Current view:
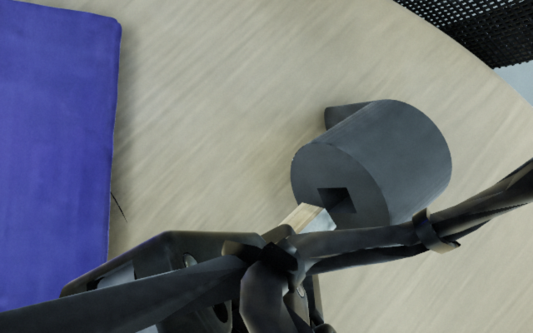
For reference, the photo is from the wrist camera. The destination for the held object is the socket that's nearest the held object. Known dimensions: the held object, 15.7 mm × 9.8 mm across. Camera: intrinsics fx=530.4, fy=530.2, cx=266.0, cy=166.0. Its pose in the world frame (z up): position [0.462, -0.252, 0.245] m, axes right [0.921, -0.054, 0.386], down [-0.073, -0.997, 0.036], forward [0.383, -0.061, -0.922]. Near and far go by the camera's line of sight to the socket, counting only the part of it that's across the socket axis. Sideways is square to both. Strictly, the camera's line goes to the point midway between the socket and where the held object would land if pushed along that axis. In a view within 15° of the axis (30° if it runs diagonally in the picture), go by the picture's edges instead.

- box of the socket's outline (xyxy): [316, 187, 357, 213]
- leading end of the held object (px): [319, 213]
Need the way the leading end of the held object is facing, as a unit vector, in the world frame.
[0.83, 0.56, -0.09]
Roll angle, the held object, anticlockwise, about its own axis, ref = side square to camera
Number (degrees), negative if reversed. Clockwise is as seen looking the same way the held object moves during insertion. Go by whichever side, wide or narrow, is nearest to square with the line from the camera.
-32
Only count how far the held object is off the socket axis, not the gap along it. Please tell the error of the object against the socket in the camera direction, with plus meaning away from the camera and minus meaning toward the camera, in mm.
+3.4 mm
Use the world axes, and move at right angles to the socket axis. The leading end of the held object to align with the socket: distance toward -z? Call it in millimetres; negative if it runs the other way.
-3.0
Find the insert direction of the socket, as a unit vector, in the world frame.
[0.89, 0.37, -0.26]
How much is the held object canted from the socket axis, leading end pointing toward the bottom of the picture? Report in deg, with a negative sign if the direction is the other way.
-7
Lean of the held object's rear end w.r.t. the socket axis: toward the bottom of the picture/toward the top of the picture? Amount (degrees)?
down, 7 degrees
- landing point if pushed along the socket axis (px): [332, 203]
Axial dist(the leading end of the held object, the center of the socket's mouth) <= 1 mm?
no
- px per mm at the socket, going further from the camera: 1.5
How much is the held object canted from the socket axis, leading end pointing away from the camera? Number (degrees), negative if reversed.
-13
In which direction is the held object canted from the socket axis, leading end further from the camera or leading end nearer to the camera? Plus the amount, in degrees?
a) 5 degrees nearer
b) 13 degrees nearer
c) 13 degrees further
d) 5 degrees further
b
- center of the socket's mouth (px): [336, 200]
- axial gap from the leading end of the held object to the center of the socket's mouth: 8.3 mm
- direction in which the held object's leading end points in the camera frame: [0.70, -0.62, 0.36]
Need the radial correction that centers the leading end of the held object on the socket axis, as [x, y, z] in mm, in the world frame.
[0.2, 1.6, 3.0]
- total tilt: 15 degrees
